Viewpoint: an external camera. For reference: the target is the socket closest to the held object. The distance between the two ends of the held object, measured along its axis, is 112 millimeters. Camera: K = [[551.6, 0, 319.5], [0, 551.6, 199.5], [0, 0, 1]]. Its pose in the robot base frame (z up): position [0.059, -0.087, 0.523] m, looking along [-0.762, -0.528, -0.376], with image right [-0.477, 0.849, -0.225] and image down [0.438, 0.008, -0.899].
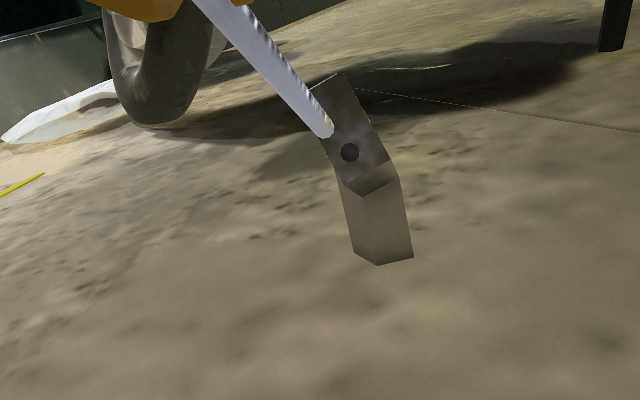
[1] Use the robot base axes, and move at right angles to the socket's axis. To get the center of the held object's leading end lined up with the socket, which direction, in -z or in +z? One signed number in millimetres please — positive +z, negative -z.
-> -2.4
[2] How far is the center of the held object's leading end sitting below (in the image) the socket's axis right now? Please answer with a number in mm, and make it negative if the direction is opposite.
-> -2.2
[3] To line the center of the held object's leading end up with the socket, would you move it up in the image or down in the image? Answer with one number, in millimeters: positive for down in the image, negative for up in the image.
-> 2.2
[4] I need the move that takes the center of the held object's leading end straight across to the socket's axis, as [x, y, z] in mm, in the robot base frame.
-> [0.1, 3.0, -2.4]
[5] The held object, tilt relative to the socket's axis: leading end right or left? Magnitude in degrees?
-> right, 1 deg
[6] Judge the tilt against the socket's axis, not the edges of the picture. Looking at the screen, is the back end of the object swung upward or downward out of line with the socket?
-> upward
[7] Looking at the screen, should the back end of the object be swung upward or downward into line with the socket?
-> downward
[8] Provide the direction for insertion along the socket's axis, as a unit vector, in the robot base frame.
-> [-0.81, -0.36, -0.47]
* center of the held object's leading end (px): (324, 128)
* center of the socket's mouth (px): (349, 152)
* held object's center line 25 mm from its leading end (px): (305, 105)
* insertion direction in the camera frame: [0.19, 0.07, 0.98]
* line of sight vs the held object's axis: 18 deg
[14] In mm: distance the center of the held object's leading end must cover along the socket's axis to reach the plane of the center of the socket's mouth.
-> Hard to tell from nearly end-on: probably 19 to 40 mm. A side view would settle it.
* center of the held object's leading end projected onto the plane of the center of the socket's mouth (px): (341, 146)
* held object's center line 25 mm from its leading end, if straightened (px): (306, 109)
